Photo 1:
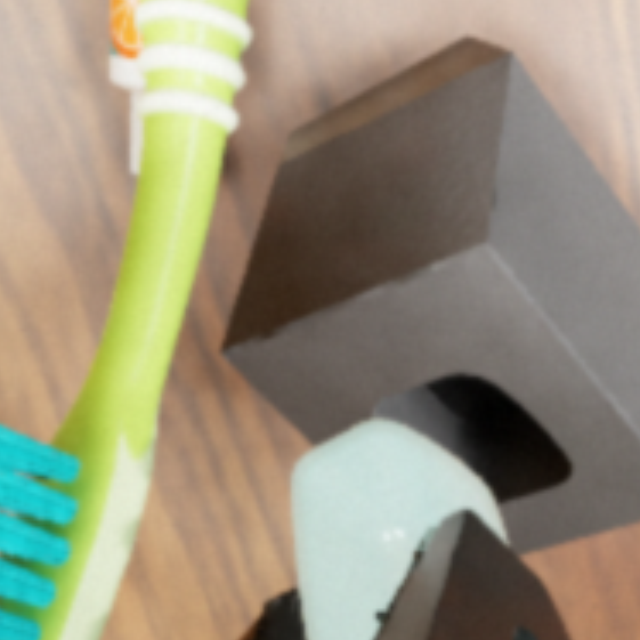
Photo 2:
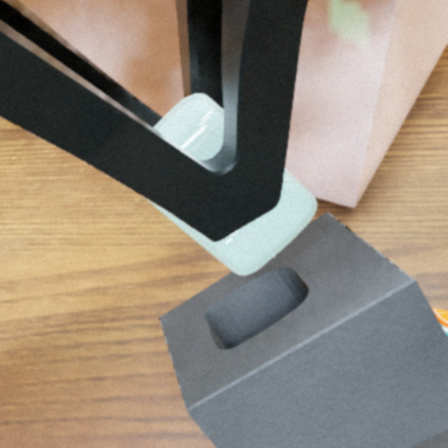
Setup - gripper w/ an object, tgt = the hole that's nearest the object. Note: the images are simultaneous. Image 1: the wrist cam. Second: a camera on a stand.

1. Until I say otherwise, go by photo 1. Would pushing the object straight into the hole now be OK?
No. Swing the object's back end 16° left, pivoting on its leading end. Shift the object 9 mm right and 8 mm to the far side. Then guide it straight in.
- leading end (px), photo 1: (385, 467)
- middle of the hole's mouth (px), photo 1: (468, 444)
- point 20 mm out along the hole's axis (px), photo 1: (451, 579)
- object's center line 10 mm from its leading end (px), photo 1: (398, 541)
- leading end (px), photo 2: (272, 232)
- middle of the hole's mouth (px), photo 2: (254, 305)
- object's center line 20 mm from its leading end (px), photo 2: (215, 180)
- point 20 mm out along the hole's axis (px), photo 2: (208, 240)
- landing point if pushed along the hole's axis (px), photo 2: (298, 272)
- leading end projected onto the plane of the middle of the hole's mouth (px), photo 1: (399, 390)
